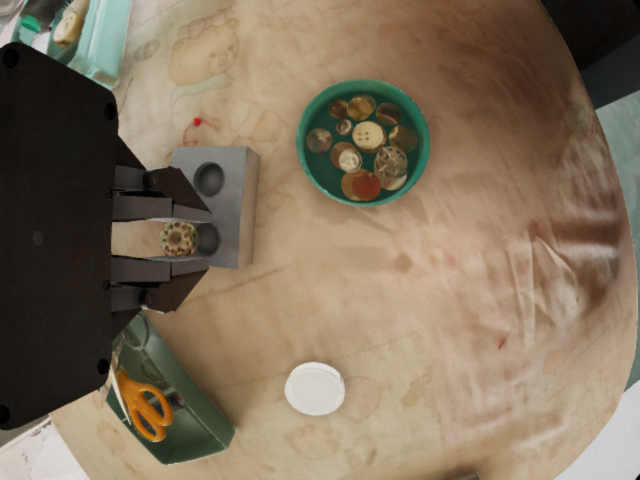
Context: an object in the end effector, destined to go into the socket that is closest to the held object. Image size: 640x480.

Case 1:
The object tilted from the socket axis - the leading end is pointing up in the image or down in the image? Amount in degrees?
Down, 2.6°
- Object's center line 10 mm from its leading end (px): (176, 239)
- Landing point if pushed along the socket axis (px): (196, 238)
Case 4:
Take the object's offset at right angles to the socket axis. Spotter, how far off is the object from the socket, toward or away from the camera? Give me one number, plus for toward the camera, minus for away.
-5.2 mm
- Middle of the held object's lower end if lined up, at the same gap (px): (190, 240)
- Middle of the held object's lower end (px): (183, 239)
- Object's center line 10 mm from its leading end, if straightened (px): (174, 240)
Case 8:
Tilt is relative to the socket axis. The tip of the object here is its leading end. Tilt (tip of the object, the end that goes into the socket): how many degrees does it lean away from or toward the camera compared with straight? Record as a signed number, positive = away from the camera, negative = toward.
9.0°
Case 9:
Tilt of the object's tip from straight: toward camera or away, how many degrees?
Away, 9.0°
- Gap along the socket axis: 17.2 mm
